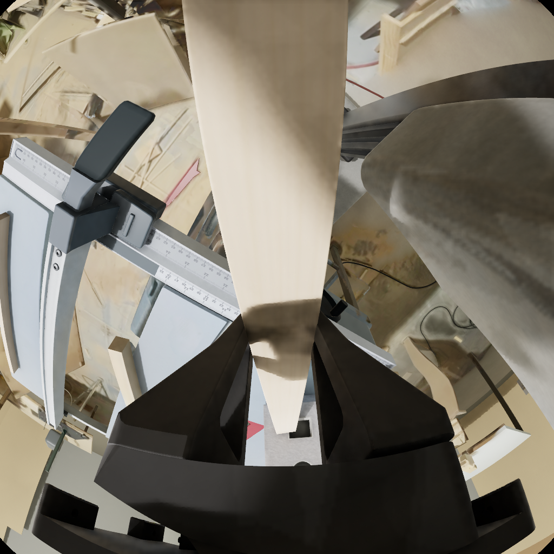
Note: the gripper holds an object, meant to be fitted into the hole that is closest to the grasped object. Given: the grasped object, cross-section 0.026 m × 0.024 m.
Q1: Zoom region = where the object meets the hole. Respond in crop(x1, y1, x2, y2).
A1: crop(240, 370, 340, 470)
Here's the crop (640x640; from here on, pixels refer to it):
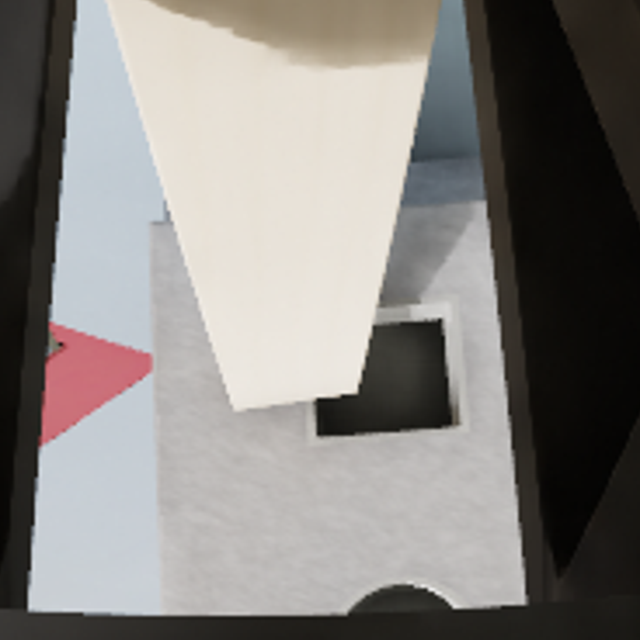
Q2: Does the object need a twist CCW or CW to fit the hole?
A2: It needs a 6° twist CW.
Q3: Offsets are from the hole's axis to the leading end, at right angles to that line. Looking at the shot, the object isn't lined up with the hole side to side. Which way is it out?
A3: Left
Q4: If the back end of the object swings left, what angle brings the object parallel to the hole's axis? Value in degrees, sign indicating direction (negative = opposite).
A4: 1
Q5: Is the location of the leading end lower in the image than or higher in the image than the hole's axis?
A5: Higher
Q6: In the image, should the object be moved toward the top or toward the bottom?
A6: Bottom
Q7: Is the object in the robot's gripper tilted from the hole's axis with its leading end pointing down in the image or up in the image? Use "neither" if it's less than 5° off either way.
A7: neither
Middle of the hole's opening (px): (384, 370)
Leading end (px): (287, 348)
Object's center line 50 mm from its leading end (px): (284, 307)
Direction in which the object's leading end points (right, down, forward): [0.04, 0.66, 0.75]
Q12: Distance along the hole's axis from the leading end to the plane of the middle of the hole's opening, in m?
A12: Unclear when looking along the axis: about 0.0000 to 0.0080 m. A side view would help.
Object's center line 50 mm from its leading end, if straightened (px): (281, 312)
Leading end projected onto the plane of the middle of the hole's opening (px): (287, 349)
